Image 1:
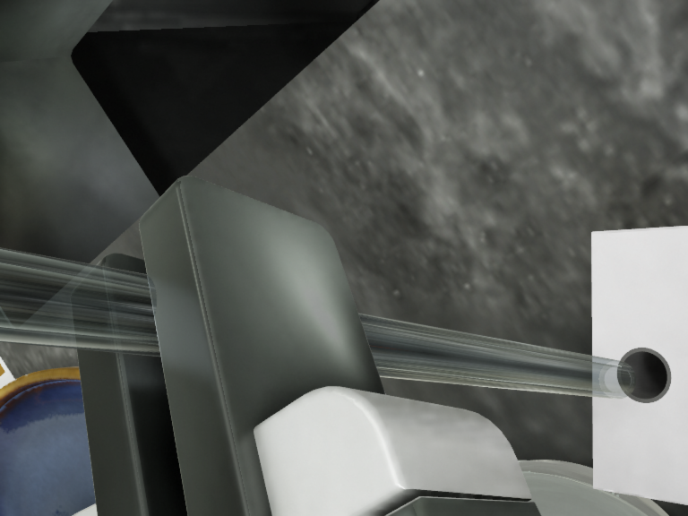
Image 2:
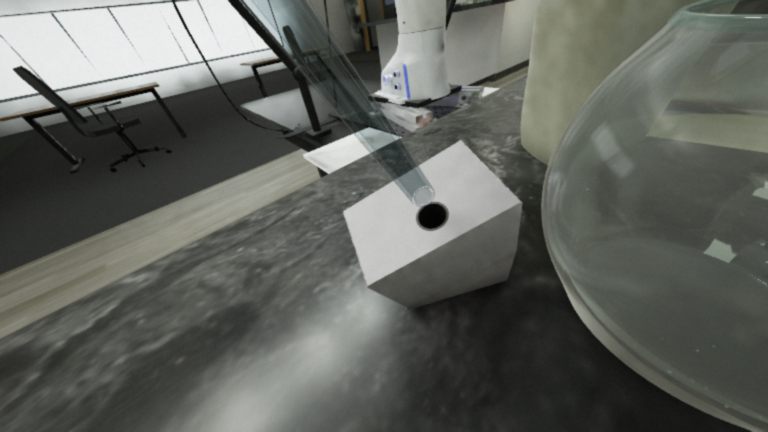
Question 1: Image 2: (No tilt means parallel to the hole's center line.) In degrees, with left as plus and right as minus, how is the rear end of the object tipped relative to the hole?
+6°
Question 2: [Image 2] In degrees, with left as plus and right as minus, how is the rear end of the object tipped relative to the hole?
+6°
